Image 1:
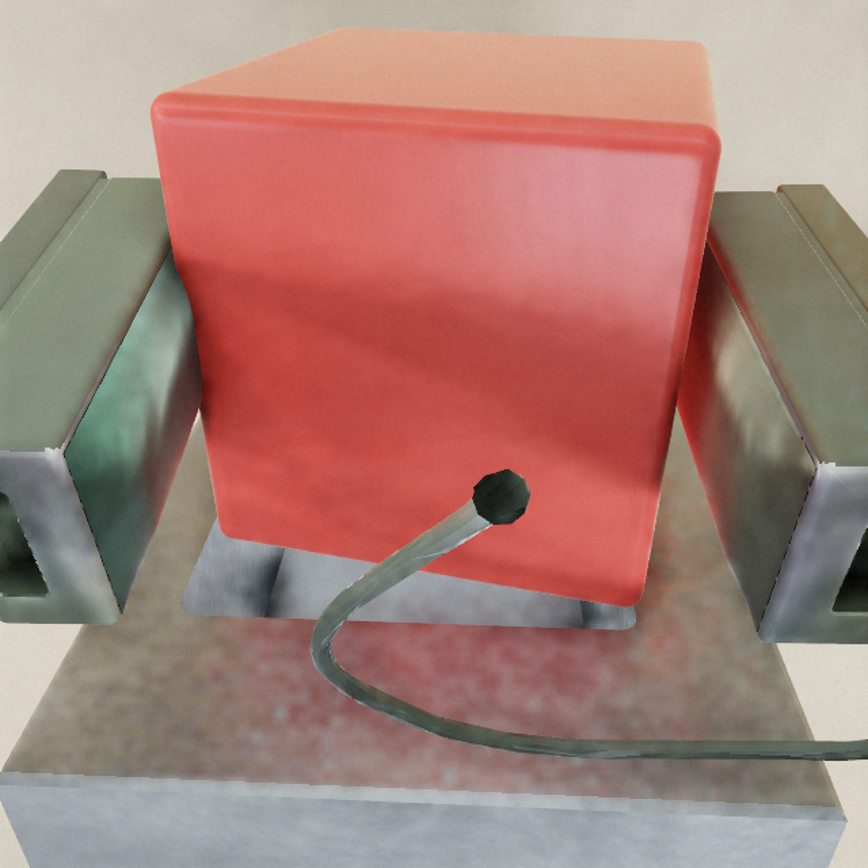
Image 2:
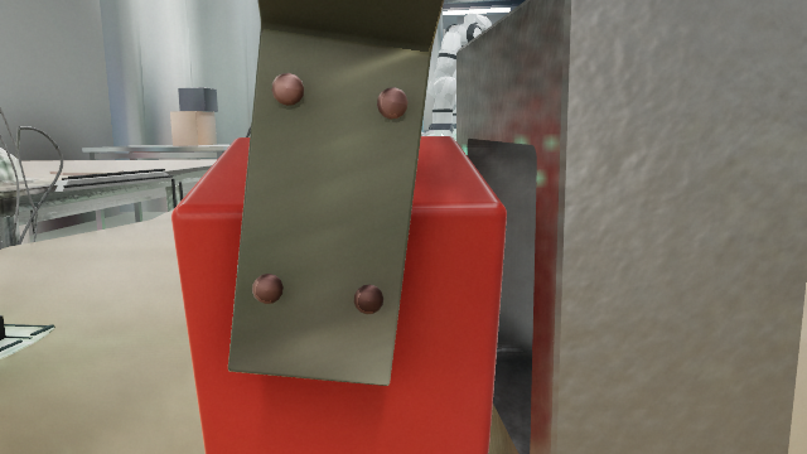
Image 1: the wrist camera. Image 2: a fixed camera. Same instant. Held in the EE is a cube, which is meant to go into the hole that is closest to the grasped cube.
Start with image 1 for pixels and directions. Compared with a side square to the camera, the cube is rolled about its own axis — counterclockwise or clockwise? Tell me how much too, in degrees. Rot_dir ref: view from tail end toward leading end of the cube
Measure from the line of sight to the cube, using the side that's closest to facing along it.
11.8 degrees clockwise
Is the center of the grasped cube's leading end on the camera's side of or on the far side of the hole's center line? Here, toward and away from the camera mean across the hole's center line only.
Far side
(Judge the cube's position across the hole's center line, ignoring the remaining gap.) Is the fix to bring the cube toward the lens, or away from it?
Toward the lens, 2 mm.
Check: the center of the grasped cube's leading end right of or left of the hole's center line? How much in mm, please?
6 mm right
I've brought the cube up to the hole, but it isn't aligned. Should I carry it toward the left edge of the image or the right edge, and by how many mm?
The left edge, 6 mm
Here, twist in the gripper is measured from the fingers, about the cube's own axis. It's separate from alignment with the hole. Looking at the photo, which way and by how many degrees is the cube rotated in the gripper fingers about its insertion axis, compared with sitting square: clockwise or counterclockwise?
clockwise, 13.2°
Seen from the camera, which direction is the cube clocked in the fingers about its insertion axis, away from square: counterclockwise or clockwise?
clockwise
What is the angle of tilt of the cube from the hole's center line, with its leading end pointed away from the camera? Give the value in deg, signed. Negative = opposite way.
0.3
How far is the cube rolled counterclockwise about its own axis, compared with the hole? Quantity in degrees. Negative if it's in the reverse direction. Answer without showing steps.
-11.5
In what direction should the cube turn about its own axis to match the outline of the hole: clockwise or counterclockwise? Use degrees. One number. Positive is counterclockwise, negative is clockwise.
11.5
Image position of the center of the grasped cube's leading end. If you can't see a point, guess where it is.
(463, 460)
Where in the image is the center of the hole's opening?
(418, 486)
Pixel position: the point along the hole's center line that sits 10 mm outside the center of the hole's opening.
(417, 423)
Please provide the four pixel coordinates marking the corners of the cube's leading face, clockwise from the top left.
(351, 359), (654, 395), (639, 617), (215, 544)
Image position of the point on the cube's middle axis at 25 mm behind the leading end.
(467, 287)
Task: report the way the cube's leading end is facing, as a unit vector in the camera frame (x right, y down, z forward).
[0.00, 0.85, 0.53]
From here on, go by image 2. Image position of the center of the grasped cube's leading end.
(471, 279)
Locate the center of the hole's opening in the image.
(492, 275)
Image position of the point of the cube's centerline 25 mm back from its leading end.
(348, 283)
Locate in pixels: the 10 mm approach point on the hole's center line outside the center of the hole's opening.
(441, 277)
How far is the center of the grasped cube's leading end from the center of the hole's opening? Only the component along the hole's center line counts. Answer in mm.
3 mm
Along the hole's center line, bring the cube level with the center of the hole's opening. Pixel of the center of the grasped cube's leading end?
(485, 279)
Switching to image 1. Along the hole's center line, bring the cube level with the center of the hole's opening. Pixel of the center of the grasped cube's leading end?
(463, 477)
